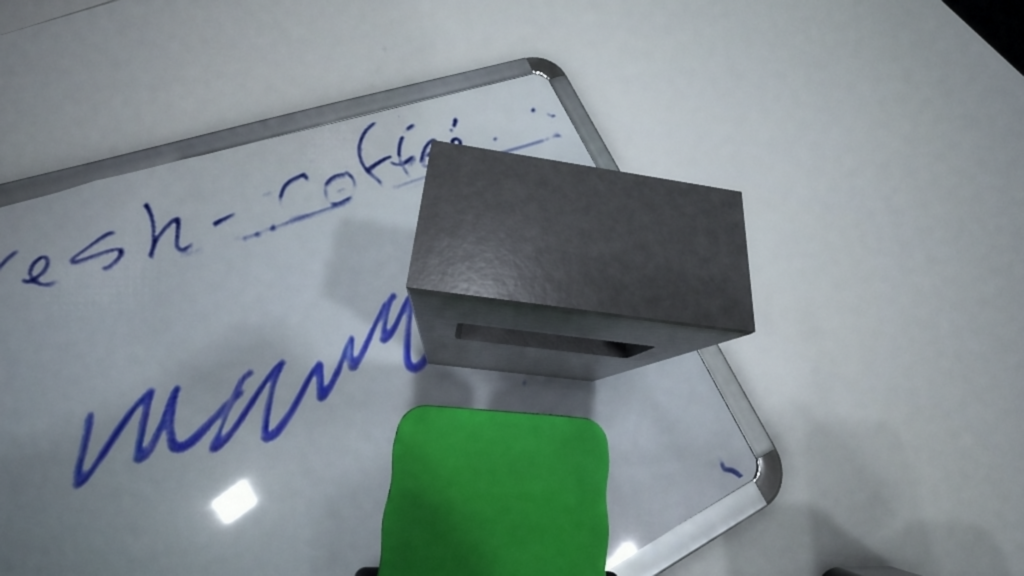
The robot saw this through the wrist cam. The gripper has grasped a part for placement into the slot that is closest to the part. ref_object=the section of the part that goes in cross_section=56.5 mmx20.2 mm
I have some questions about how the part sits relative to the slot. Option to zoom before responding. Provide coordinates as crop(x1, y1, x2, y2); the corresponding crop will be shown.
crop(180, 36, 720, 576)
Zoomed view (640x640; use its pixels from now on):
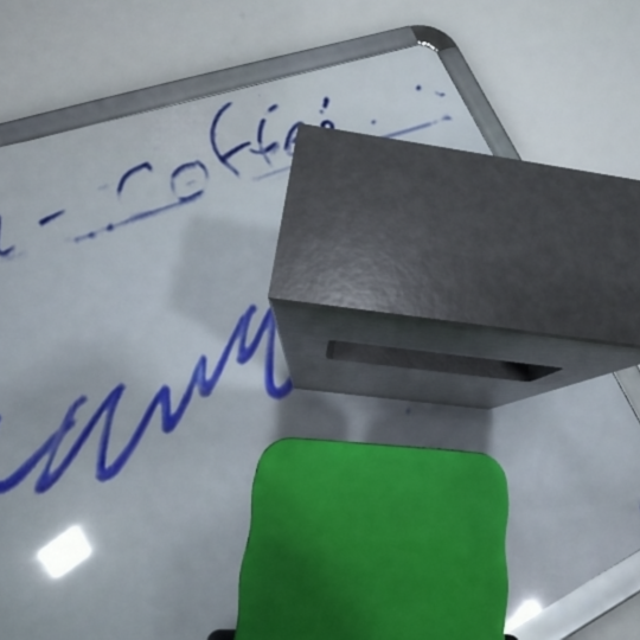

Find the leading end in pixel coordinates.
(383, 443)

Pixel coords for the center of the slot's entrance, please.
(439, 363)

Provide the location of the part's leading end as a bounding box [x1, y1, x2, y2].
[275, 433, 496, 451]

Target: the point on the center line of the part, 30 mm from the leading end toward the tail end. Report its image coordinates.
(373, 584)

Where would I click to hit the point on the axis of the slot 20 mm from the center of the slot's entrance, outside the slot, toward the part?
(434, 442)

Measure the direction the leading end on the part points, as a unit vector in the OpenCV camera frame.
[0.07, -0.95, 0.31]

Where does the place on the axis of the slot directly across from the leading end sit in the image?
(434, 448)

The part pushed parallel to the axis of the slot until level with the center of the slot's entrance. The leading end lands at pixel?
(391, 354)

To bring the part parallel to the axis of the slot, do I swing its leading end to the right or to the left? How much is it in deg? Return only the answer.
Right, 1°

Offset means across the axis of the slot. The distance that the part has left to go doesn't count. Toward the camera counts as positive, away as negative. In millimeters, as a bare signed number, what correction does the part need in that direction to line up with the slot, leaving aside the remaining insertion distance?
-5.4

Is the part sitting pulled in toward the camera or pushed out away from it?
Pulled in toward the camera, 5.4 mm.

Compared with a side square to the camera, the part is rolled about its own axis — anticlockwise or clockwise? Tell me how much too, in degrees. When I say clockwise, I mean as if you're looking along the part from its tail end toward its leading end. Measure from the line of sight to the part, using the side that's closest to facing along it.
Clockwise, 7°
